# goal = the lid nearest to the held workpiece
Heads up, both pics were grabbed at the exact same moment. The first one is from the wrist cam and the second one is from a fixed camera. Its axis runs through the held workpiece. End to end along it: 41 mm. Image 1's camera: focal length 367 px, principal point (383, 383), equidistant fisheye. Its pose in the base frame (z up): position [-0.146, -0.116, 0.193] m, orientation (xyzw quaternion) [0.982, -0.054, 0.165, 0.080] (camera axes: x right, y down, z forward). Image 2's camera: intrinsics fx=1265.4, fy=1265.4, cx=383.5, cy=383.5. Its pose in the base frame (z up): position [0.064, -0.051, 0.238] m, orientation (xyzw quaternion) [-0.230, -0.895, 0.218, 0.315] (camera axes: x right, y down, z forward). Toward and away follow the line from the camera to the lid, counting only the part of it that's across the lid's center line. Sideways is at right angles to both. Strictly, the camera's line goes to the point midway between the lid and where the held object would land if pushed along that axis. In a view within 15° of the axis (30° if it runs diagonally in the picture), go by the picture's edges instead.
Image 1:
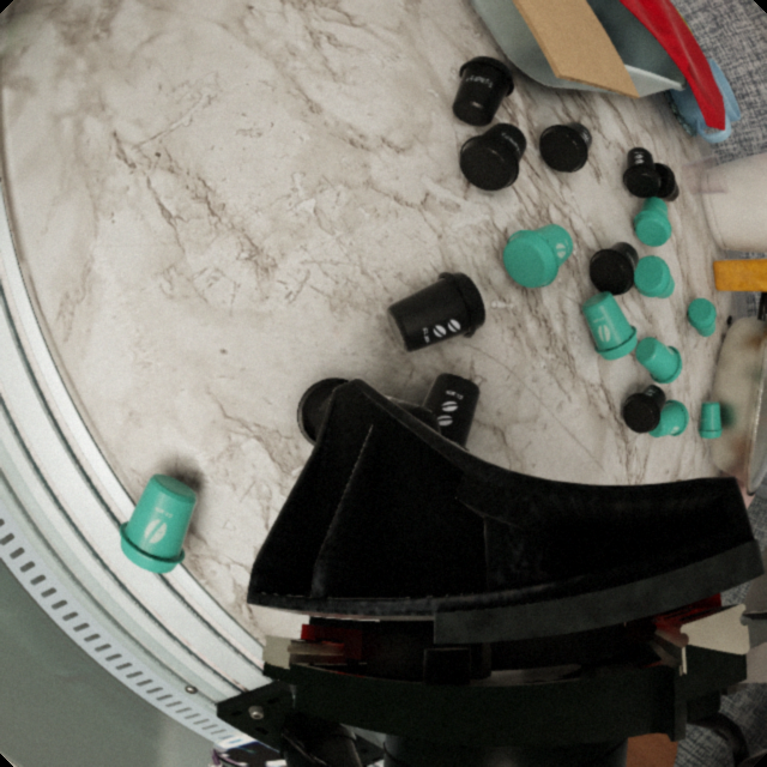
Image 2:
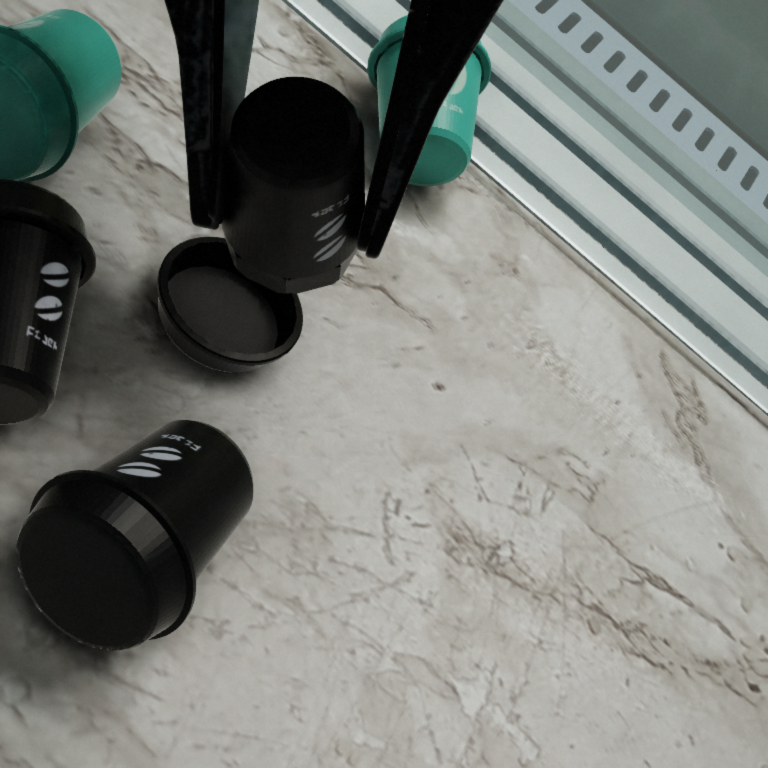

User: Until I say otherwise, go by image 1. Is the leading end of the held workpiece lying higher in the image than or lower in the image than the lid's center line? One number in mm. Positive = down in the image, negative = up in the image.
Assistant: -2.9
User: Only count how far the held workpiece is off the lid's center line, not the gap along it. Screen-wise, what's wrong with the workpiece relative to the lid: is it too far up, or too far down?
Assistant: It's too far up on the screen.
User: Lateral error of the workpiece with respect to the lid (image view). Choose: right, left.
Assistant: Left
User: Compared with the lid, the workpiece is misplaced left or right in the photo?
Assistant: Left
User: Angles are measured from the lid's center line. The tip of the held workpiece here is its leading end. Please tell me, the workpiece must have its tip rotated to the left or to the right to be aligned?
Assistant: To the right.
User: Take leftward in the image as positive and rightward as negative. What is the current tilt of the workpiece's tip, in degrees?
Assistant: 25.9°
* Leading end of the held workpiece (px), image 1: (344, 423)
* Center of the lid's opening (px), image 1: (334, 415)
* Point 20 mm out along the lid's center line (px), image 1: (344, 425)
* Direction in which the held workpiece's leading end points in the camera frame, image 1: [-0.71, -0.10, 0.70]
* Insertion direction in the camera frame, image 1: [-0.33, -0.14, 0.93]
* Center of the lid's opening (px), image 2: (233, 296)
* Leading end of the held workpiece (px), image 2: (292, 233)
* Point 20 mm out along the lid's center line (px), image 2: (267, 244)
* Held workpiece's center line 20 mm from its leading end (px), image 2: (294, 185)
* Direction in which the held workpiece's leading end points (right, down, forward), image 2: [-0.09, 0.39, 0.92]
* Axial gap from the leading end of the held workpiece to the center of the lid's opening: 27.3 mm
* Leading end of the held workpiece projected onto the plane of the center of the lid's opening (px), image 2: (244, 305)
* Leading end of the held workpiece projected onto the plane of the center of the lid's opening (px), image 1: (331, 409)
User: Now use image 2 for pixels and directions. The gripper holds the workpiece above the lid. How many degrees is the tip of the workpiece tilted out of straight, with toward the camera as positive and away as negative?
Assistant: -21.5°
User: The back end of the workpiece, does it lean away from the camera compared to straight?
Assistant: No
